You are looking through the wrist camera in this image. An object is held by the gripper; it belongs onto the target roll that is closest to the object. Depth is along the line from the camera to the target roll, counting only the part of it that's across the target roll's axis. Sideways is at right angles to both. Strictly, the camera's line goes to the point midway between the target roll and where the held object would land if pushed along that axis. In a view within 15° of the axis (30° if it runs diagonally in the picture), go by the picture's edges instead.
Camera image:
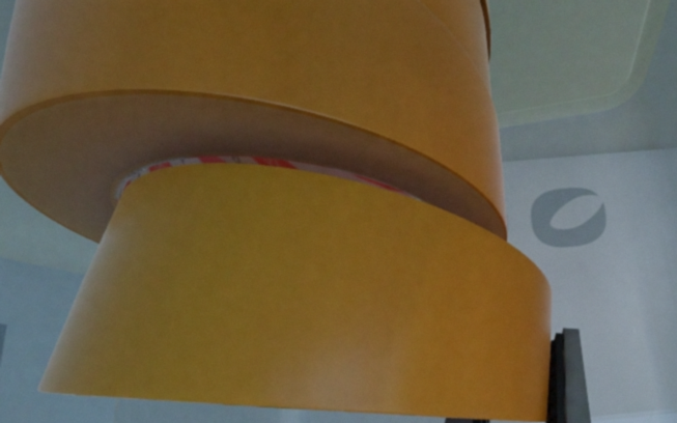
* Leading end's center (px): (383,288)
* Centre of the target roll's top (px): (329,247)
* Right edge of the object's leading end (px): (533,319)
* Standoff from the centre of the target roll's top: 11 mm
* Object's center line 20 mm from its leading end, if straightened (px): (384,355)
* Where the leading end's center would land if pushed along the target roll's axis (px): (382,252)
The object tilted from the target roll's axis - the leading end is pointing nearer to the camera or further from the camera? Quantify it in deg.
1° further
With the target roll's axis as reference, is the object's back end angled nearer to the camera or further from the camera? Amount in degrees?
1° nearer
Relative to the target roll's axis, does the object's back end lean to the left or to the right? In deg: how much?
10° left
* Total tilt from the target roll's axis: 10°
